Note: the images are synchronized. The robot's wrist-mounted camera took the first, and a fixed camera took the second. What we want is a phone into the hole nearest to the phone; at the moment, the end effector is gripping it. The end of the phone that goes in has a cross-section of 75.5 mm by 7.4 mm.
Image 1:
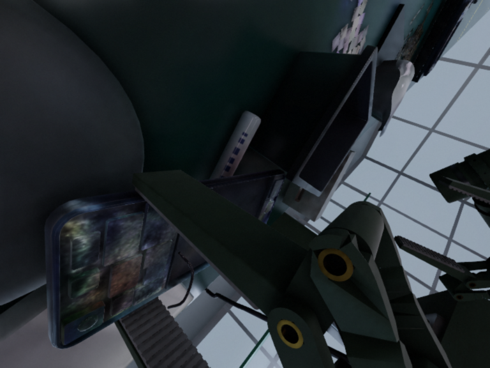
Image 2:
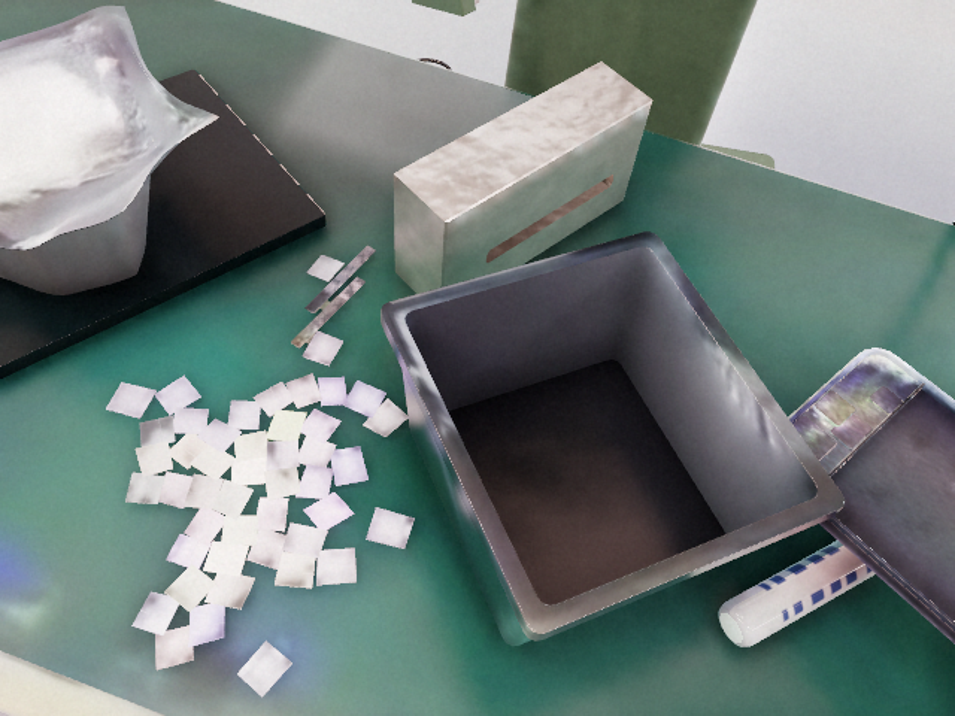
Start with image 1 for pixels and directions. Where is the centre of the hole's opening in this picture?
(306, 180)
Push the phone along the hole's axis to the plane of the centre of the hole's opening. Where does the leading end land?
(315, 187)
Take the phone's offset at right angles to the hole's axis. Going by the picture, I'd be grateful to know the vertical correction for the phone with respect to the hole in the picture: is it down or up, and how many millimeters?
Up, 14.8 mm
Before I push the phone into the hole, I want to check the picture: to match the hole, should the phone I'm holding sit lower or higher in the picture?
higher
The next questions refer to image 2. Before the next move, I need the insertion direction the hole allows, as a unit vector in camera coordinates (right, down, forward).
[-0.65, -0.66, 0.38]
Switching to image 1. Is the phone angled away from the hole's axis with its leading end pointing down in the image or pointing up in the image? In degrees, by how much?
Up, 1.0°
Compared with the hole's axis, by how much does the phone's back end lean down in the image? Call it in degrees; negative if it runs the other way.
1.0
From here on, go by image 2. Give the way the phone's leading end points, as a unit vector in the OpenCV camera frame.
[-0.66, -0.64, 0.39]
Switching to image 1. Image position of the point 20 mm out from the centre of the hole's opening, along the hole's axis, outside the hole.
(301, 181)
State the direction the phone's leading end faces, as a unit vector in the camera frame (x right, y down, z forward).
[0.59, -0.12, 0.80]
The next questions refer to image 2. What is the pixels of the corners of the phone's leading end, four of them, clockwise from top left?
(758, 442), (869, 343), (861, 354), (752, 452)
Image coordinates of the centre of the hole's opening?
(552, 217)
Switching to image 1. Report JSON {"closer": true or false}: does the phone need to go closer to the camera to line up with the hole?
{"closer": false}
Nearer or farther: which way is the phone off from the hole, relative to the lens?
Nearer
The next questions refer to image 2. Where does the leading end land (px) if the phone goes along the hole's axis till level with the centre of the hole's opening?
(564, 185)
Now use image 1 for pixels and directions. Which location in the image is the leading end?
(271, 203)
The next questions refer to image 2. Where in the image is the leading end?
(812, 396)
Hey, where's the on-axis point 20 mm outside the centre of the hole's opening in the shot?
(584, 245)
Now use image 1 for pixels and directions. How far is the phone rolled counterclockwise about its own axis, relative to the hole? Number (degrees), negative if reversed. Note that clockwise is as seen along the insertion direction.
0.6
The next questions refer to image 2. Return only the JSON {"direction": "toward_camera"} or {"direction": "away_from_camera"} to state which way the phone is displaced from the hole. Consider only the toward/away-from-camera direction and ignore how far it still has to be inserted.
{"direction": "toward_camera"}
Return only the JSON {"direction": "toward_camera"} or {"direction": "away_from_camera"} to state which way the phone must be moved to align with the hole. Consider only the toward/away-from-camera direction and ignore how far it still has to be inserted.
{"direction": "away_from_camera"}
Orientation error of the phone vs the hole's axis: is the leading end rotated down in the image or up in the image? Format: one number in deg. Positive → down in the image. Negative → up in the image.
0.9
